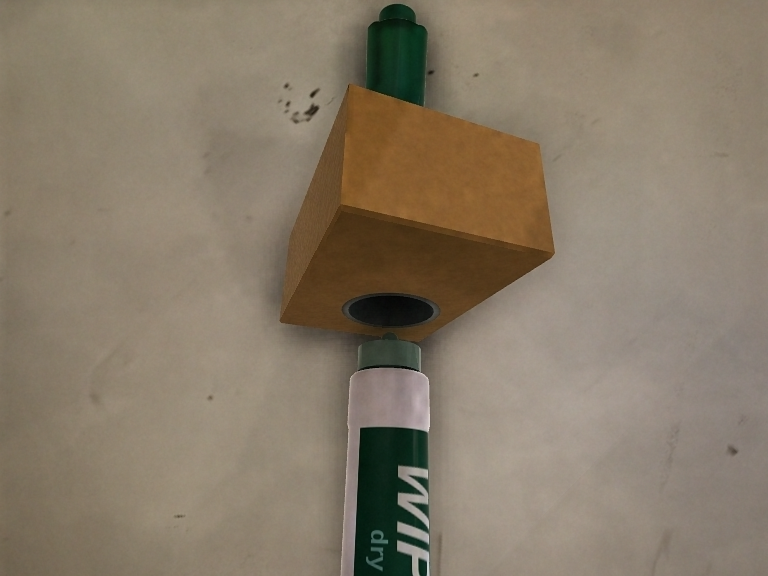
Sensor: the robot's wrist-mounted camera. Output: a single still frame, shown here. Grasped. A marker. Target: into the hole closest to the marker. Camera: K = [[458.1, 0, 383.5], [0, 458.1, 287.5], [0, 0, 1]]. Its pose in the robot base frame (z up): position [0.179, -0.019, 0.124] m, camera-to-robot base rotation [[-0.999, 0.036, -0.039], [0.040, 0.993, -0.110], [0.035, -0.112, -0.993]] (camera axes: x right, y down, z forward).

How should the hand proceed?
Shift the marker 9.3 mm towards the camera. Then slide it straight in.

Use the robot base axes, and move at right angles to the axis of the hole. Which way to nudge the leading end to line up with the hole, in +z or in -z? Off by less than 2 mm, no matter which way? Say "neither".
+z

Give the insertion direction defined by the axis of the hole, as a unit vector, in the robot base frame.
[-0.07, -0.95, -0.30]

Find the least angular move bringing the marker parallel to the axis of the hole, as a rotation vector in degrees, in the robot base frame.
[-1, 0, 0]

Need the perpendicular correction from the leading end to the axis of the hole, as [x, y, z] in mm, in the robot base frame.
[0.1, -2.8, 8.9]

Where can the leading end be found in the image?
[389, 332]

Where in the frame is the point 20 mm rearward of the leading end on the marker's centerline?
[387, 425]

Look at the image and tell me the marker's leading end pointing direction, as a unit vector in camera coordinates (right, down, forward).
[0.02, -0.91, 0.42]

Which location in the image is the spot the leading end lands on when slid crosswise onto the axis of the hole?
[390, 318]

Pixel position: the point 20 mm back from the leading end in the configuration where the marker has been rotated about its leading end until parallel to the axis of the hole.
[387, 425]

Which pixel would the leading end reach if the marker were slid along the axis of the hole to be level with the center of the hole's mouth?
[389, 326]
